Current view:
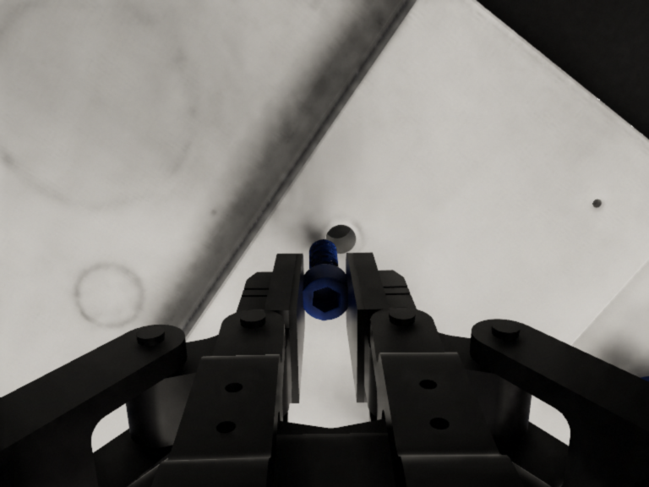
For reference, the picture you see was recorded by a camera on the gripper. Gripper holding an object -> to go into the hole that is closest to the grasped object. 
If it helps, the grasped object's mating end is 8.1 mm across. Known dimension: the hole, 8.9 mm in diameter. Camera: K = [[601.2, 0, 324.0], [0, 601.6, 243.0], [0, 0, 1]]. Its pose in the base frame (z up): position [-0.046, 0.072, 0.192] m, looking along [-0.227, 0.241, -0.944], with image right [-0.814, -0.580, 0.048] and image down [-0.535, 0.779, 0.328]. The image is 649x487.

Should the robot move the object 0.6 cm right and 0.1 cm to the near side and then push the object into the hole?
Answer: No. Swing the object's back end 2° right and 6° to the near side, pivoting on its leading end. Then make that move, and guide it straight in.
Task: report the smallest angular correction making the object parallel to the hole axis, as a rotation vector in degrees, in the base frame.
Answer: [6, 3, 0]
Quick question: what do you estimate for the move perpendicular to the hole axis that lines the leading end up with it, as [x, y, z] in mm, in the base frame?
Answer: [-3.3, -5.0, 0.0]
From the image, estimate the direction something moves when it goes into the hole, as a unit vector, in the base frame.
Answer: [0.00, 0.00, -1.00]
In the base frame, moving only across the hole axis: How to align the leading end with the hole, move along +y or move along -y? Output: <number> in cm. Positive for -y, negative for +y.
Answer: 0.5
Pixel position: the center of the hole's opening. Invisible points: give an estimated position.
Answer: [340, 239]
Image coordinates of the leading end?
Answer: [322, 250]
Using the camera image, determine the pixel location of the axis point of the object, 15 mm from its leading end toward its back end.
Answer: [324, 275]
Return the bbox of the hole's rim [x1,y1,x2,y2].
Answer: [325, 225, 355, 253]
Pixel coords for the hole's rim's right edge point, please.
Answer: [355, 236]
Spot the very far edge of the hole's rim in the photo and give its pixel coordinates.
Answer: [343, 253]
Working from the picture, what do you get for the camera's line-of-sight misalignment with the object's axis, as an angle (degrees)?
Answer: 26
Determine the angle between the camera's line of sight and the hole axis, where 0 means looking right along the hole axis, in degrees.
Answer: 19
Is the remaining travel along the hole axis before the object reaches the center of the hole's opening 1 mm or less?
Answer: No
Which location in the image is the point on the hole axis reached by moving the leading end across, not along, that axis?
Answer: [341, 243]
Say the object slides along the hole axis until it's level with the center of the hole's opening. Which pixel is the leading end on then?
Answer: [322, 246]
